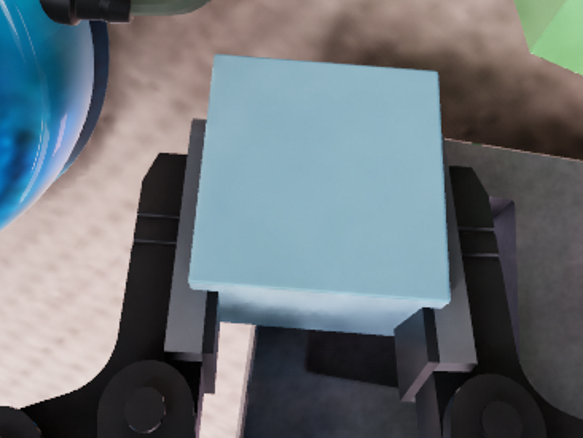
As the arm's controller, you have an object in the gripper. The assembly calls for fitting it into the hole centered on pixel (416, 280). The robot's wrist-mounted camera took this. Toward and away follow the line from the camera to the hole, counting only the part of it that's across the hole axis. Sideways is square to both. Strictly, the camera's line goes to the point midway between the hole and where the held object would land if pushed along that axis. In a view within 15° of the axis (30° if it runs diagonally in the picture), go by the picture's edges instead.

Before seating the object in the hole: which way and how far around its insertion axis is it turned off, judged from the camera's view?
counterclockwise 5°
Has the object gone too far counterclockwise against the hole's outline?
Yes
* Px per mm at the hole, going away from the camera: 5.3
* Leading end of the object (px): (305, 228)
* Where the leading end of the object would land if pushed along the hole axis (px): (303, 233)
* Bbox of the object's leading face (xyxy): [199, 131, 402, 337]
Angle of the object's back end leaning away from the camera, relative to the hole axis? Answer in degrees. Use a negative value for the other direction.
-3
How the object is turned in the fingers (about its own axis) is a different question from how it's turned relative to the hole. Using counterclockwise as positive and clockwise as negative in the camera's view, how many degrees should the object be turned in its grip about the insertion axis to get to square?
+2°
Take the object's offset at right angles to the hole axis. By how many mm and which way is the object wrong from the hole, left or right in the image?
21.6 mm left
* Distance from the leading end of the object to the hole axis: 22.2 mm
